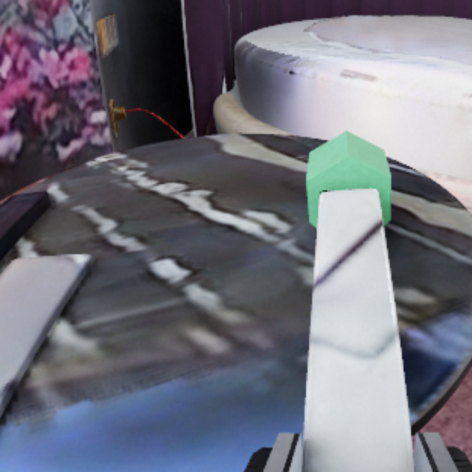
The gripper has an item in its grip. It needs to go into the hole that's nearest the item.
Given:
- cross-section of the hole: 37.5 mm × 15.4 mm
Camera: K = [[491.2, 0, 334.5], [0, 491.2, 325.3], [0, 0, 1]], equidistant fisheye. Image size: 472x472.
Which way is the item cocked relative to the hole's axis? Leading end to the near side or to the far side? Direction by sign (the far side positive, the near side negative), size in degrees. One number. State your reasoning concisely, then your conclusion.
If it were straight, the item would be seen about 25° from end-on
It's seen about 27° from end-on
Its tail end leans 27 - 25 = 2° to the far side, so its leading end points to the near side
So: -2
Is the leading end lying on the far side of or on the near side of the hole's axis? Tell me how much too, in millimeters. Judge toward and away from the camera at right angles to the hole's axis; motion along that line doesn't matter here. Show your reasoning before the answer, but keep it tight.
Leading end at x=349, y=198, hole at x=349, y=200
Gap along the axis ≈ 2.8 mm
Pushed straight in, it lands at x=349, y=196
Its miss has a component of 3.9 px to the near side
Scale that way ≈ 1.42 px/mm
Offset = 3.9 / 1.42 = 2.7 mm
So: 2.7 mm to the near side
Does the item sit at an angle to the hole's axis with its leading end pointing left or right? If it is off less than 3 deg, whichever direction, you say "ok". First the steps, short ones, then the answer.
Leading end at x=349, y=198
50 mm back along its center line: x=351, y=240
If it were straight, that would be at x=352, y=237
The difference has a component of 1.0 px left
At about 1.86 px/mm, that's 1.0 / 1.86 = 0.5 mm
Its tail end leans asin(0.5 / 50) = 1° that way, so its leading end points right
So: ok
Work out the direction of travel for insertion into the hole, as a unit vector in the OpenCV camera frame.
[0.00, -0.64, 0.77]
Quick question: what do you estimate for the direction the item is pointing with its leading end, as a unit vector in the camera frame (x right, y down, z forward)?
[0.01, -0.66, 0.75]
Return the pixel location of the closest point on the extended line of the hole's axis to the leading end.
x=349, y=202
